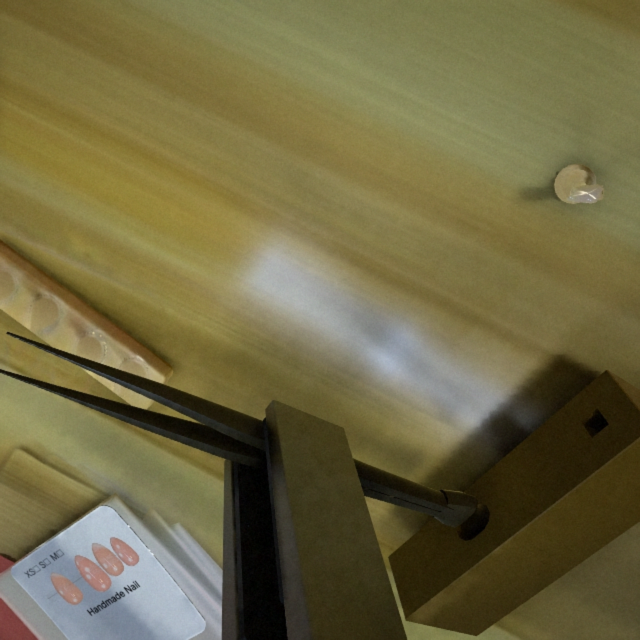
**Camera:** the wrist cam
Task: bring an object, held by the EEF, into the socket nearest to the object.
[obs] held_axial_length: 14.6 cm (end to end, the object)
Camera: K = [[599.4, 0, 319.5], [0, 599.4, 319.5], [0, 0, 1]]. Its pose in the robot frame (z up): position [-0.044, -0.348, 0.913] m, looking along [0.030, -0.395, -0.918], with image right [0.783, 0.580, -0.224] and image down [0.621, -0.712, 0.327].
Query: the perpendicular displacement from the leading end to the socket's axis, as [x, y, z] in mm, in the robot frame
[-0.2, -3.3, -0.4]

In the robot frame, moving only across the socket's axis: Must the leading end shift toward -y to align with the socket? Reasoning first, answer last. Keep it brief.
Move toward the bottom of the picture ≈ 2.2 mm, along [0.31, -0.75, 0.58]
Move away from the viewer ≈ 2.5 mm, along [-0.36, -0.66, -0.66]
y: 2.2 × -0.75 + 2.5 × -0.66 = -3.3 mm
So: yes

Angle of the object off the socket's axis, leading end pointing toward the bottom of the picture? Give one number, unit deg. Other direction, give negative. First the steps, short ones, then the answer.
Leading end at (466, 512)
50 mm back along its center line: (346, 471)
If it were straight, that would be at (347, 470)
The difference has a component of 0.8 px toward the bottom of the picture
At about 3.56 px/mm, that's 0.8 / 3.56 = 0.2 mm
Its back end leans asin(0.2 / 50) = 0° that way
So: 0

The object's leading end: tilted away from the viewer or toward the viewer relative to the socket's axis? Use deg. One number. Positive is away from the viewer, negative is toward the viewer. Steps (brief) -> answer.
Leading end at (466, 512)
50 mm back along its center line: (346, 471)
If it were straight, that would be at (347, 470)
The difference has a component of 1.7 px away from the viewer
At about 2.02 px/mm, that's 1.7 / 2.02 = 0.8 mm
Its back end leans asin(0.8 / 50) = 1° that way, so its leading end points toward the viewer
So: -1

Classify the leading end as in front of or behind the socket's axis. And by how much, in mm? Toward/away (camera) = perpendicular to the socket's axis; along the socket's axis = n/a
2.5 mm in front

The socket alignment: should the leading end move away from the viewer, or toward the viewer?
away

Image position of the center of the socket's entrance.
(473, 522)

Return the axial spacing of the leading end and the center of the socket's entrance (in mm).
6.9

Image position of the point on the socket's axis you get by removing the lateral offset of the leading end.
(459, 517)

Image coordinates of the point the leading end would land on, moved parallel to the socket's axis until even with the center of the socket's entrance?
(480, 517)

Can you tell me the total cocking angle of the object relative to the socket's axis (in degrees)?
1
